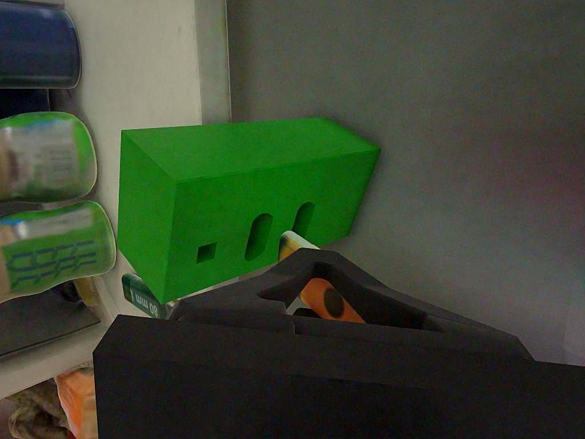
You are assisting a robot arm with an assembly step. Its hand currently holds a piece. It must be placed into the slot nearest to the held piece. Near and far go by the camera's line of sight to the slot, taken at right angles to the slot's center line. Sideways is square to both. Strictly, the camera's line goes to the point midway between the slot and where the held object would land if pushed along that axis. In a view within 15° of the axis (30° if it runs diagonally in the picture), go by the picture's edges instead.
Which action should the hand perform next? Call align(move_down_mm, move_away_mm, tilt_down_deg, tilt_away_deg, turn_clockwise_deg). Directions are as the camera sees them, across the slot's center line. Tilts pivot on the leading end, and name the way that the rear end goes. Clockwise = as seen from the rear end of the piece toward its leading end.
align(2.2, -0.9, 3, 16, 0)
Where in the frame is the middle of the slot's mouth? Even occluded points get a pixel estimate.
(258, 237)
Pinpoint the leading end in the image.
(286, 254)
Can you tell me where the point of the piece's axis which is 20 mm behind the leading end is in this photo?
(315, 277)
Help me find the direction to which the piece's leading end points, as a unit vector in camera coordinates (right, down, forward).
[-0.56, -0.36, 0.75]
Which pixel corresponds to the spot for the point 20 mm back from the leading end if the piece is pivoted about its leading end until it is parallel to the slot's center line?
(320, 284)
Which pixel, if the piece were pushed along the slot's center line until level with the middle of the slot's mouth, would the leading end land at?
(263, 234)
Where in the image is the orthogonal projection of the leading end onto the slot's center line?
(281, 257)
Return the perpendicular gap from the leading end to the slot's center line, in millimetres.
2
